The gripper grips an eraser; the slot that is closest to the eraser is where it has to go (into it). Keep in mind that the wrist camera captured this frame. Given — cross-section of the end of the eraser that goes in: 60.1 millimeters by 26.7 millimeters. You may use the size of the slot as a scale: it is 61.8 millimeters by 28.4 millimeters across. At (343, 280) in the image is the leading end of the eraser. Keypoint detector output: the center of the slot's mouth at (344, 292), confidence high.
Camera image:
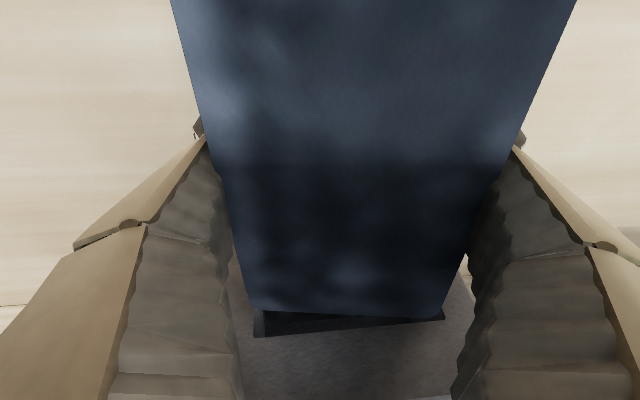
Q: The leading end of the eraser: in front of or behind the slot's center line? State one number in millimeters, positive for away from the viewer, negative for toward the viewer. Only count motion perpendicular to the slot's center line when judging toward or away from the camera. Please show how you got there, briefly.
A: Leading end at (343, 280), slot at (344, 292)
Gap along the axis ≈ 5.5 mm
Pushed straight in, it lands at (343, 291)
Its miss has a component of 1.4 px away from the viewer
Scale that way ≈ 2.33 px/mm
Offset = 1.4 / 2.33 = 0.6 mm
Answer: 0.6
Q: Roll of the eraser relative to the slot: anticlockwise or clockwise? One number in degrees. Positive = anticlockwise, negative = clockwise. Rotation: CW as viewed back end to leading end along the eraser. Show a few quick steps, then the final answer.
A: Across its leading end, its midline runs from (261, 277) to (427, 284)
Matched to the slot, that would run from (260, 288) to (424, 273)
So it's rolled about 9° clockwise
Answer: -9
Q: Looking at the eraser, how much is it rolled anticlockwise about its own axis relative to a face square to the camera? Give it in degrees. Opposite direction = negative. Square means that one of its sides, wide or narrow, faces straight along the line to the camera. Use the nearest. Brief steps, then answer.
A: Across its leading end, its midline runs from (261, 277) to (427, 284)
Square to the camera, that would run from (262, 273) to (428, 288)
So it's rolled about 3° anticlockwise
Answer: 3
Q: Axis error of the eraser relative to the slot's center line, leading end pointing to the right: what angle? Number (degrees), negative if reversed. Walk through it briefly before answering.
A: Leading end at (343, 280)
50 mm back along its center line: (352, 160)
If it were straight, that would be at (349, 152)
The difference has a component of 3.2 px to the right
At about 3.96 px/mm, that's 3.2 / 3.96 = 0.8 mm
Its back end leans asin(0.8 / 50) = 1° that way, so its leading end points to the left
Answer: -1
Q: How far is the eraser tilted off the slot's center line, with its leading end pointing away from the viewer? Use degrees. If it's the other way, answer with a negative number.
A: 4
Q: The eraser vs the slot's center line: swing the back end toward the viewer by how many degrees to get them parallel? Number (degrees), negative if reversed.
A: -4
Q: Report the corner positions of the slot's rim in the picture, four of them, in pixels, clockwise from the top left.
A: (255, 269), (419, 255), (446, 319), (252, 338)
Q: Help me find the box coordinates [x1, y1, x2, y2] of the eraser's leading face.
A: [254, 247, 434, 320]
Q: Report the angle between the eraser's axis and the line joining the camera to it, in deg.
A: 36
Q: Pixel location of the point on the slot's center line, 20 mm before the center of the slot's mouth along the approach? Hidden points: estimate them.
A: (346, 251)
